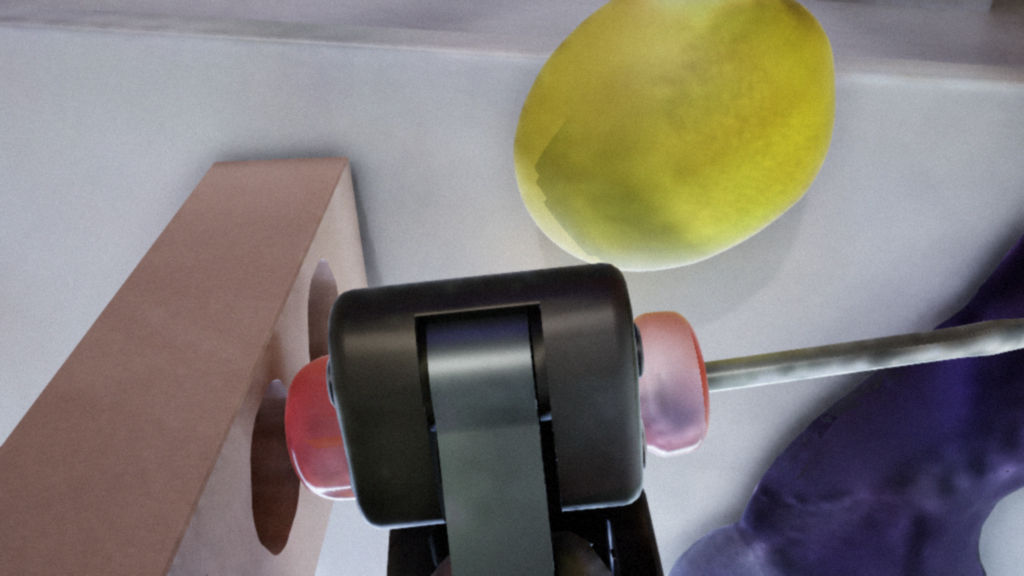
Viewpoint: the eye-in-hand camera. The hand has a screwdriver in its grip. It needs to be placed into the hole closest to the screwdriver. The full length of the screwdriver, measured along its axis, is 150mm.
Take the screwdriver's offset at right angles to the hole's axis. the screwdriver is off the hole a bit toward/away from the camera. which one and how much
away, 1.2 mm
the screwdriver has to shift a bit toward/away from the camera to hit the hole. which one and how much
toward, 1.2 mm
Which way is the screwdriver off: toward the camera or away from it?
Away from the camera, 1.2 mm.
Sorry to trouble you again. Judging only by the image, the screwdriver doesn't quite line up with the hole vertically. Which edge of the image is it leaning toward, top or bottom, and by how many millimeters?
Top, 6.5 mm
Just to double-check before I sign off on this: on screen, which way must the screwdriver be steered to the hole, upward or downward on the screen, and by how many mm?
Downward, 6.5 mm
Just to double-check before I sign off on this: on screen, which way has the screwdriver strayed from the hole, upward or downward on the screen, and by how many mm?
Upward, 6.5 mm
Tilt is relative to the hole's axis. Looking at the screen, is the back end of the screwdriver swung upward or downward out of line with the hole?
upward
